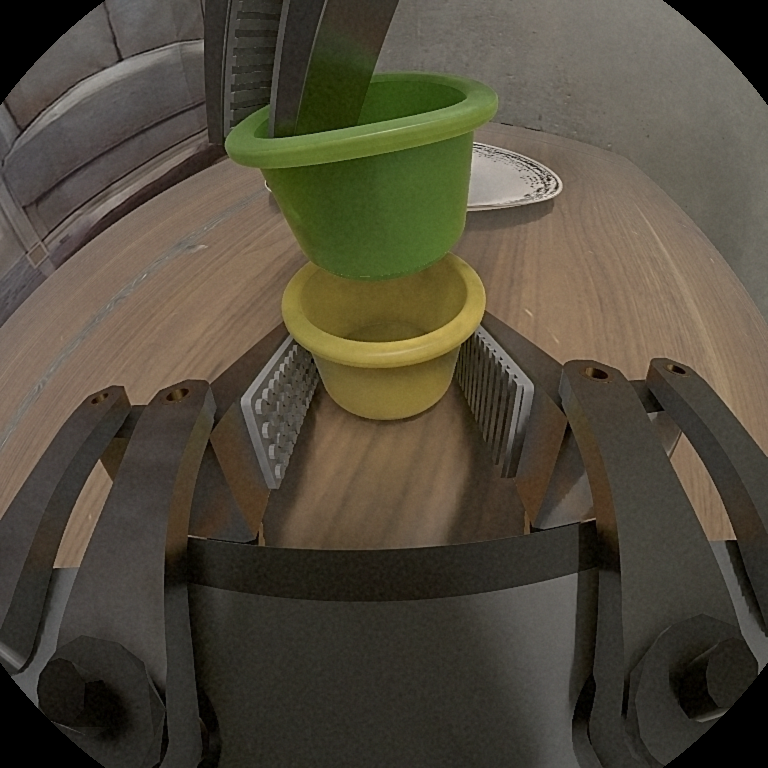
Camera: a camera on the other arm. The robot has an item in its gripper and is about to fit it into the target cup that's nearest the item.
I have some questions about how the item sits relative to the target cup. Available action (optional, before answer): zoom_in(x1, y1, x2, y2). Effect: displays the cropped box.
zoom_in(250, 40, 610, 400)
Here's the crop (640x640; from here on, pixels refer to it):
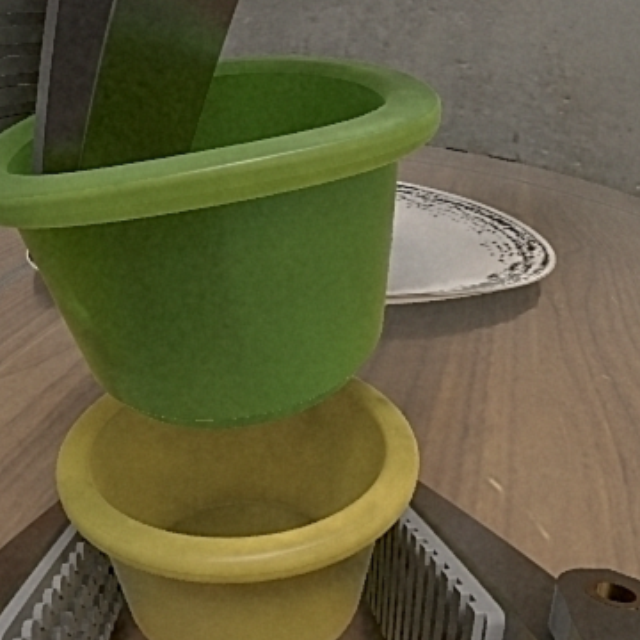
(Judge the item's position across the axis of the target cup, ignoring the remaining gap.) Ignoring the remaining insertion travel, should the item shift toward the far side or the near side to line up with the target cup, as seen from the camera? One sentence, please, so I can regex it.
It should shift toward the near side.
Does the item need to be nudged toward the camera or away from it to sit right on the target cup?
Toward it
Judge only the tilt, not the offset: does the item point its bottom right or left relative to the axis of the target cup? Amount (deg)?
right, 5.6°
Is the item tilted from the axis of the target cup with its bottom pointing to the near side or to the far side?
far side
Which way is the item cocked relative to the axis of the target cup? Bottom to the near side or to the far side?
far side
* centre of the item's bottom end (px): (235, 337)
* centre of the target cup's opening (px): (235, 430)
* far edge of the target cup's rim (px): (231, 361)
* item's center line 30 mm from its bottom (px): (195, 132)
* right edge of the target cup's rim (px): (384, 425)
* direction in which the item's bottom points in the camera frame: [0.14, 0.44, 0.89]
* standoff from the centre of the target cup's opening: 14.7 mm
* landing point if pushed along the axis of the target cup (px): (240, 424)
